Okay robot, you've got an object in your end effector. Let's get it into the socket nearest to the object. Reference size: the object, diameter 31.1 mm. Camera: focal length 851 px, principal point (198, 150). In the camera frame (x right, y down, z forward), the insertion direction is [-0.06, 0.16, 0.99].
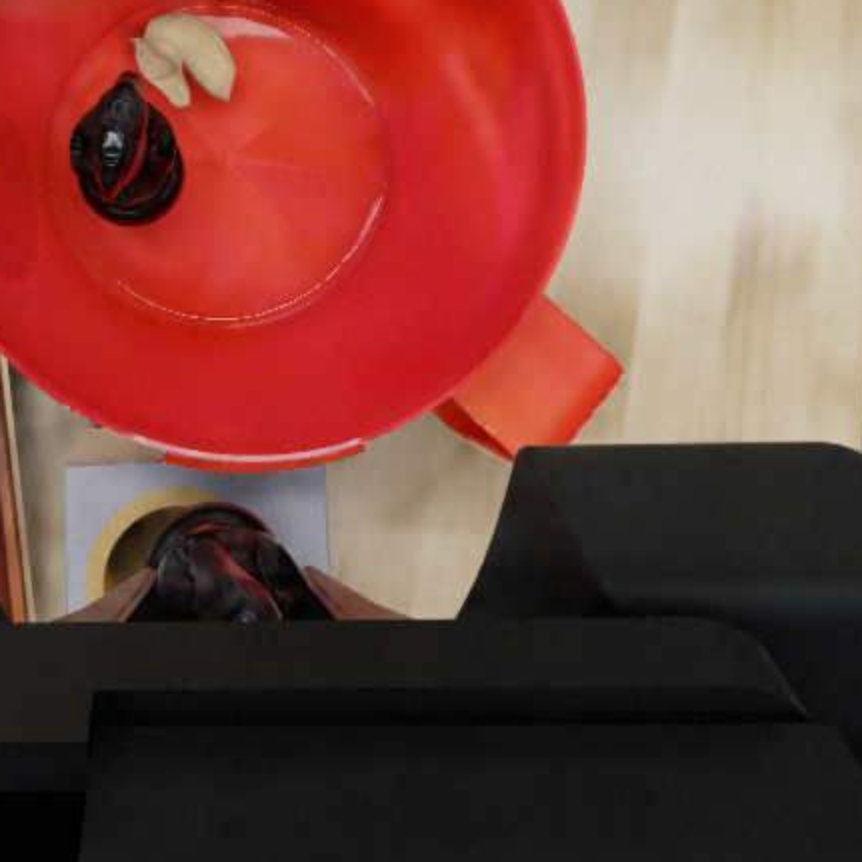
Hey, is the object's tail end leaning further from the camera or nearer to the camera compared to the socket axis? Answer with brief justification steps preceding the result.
Leading end at (215, 580)
50 mm back along its center line: (228, 611)
If it were straight, that would be at (241, 688)
The difference has a component of 75.0 px nearer to the camera
At about 6.83 px/mm, that's 75.0 / 6.83 = 11.0 mm
Its tail end leans asin(11.0 / 50) = 13° that way, so its leading end points further from the camera
Final answer: nearer
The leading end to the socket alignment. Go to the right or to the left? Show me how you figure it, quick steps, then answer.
Leading end at (215, 580), socket at (177, 583)
Gap along the axis ≈ 3.6 mm
Pushed straight in, it lands at (213, 574)
Its miss has a component of 37.7 px to the right
Scale that way ≈ 4.63 px/mm
Offset = 37.7 / 4.63 = 8.1 mm
Final answer: left
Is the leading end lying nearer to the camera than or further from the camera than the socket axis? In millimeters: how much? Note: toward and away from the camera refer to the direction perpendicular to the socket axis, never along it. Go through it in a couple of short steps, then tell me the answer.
Leading end at (215, 580), socket at (177, 583)
Gap along the axis ≈ 3.6 mm
Pushed straight in, it lands at (213, 574)
Its miss has a component of 1.1 px nearer to the camera
Scale that way ≈ 4.89 px/mm
Offset = 1.1 / 4.89 = 0.2 mm
Final answer: nearer, 0.2 mm
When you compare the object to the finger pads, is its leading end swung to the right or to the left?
left
